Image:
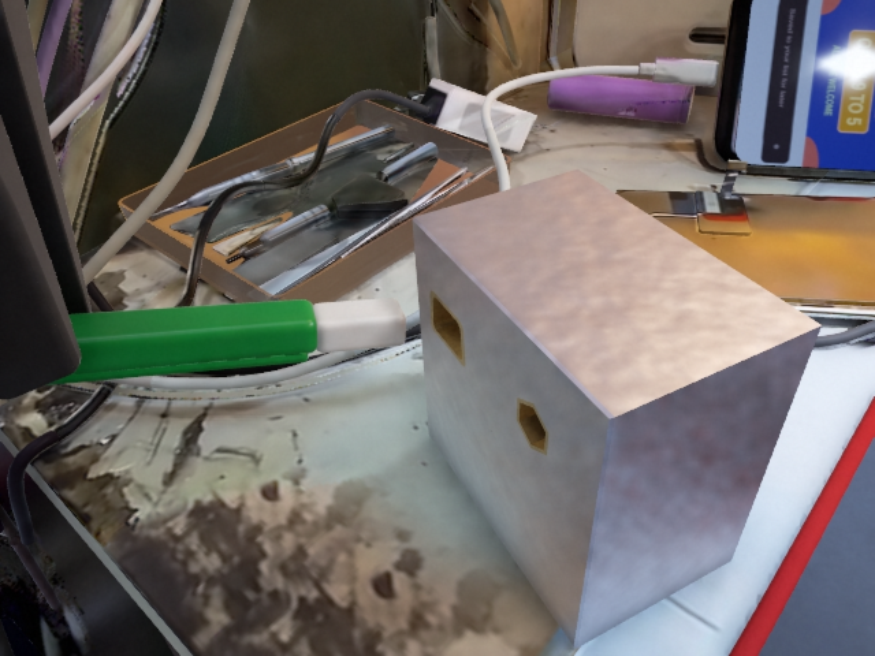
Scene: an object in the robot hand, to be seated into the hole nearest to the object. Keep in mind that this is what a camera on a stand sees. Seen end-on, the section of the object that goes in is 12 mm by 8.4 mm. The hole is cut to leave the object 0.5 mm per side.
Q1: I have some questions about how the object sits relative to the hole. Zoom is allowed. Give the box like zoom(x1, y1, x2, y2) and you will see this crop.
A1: zoom(230, 150, 560, 480)
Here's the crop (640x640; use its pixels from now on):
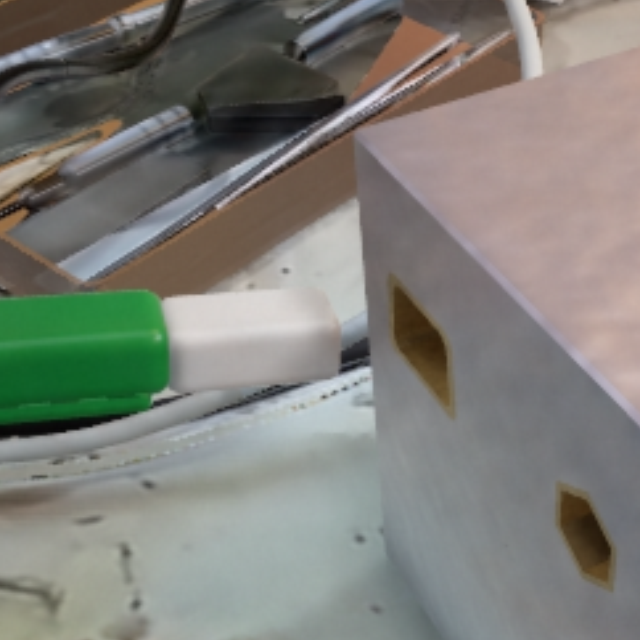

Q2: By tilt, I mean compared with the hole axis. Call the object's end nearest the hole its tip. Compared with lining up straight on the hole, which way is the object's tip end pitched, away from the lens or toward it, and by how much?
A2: Toward the lens, 5°

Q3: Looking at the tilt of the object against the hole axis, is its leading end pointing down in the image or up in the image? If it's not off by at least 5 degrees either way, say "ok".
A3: Down

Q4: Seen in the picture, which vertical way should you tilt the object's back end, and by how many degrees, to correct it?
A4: Down, 14°

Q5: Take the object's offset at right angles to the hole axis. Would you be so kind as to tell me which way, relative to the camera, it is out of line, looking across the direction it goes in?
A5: Toward the camera

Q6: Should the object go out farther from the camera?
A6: Yes

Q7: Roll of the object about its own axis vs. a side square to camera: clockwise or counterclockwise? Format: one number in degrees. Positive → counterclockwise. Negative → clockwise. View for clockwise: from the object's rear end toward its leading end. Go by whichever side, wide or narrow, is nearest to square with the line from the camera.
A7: -28

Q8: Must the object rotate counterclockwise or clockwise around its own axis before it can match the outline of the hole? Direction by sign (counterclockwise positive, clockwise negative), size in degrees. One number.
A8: -8
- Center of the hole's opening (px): (419, 343)
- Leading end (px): (333, 332)
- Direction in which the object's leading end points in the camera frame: [0.97, -0.08, 0.25]
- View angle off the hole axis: 70 degrees
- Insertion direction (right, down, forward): [0.89, -0.32, 0.33]
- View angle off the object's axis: 79 degrees
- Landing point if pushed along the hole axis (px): (417, 303)
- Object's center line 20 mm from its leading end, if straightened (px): (148, 396)
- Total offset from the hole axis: 5 mm
